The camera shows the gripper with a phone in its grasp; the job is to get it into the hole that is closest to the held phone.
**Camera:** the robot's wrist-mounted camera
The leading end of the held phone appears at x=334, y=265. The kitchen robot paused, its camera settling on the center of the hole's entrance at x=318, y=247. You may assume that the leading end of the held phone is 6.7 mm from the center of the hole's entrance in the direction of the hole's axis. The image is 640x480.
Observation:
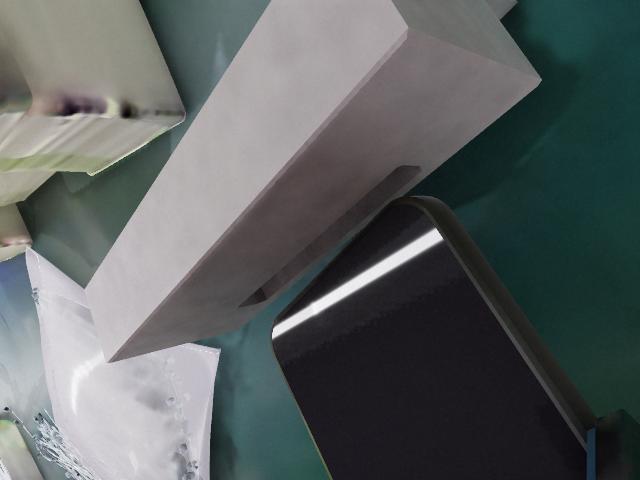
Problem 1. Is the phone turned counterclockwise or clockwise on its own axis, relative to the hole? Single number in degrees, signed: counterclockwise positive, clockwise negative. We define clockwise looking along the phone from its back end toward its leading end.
1
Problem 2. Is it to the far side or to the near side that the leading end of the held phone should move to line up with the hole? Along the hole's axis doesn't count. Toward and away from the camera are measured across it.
Near side
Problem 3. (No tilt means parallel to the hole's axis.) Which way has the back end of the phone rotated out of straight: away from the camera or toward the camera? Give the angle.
Toward the camera, 4°
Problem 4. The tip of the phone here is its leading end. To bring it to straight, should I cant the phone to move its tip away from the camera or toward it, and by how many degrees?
Tip toward the camera, 4°
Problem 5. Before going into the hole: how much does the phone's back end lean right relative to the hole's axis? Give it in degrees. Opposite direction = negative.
3
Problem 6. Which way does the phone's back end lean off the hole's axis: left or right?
Right
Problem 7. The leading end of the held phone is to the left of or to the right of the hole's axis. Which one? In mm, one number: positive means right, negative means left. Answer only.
2.1
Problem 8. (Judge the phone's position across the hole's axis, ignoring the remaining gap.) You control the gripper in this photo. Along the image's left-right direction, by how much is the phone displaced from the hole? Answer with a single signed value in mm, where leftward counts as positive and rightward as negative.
-2.1 mm
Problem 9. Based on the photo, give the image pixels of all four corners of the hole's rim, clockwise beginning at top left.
x=236, y=308, x=399, y=165, x=427, y=166, x=264, y=302
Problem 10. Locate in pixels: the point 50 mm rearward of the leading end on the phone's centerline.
x=422, y=424
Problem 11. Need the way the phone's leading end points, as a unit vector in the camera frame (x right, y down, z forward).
[-0.45, -0.81, 0.37]
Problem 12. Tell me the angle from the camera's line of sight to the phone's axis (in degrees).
71°
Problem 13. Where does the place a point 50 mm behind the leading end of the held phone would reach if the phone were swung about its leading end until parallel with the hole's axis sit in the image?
x=413, y=428
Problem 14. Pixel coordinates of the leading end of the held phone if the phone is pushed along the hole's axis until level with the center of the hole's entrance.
x=325, y=246
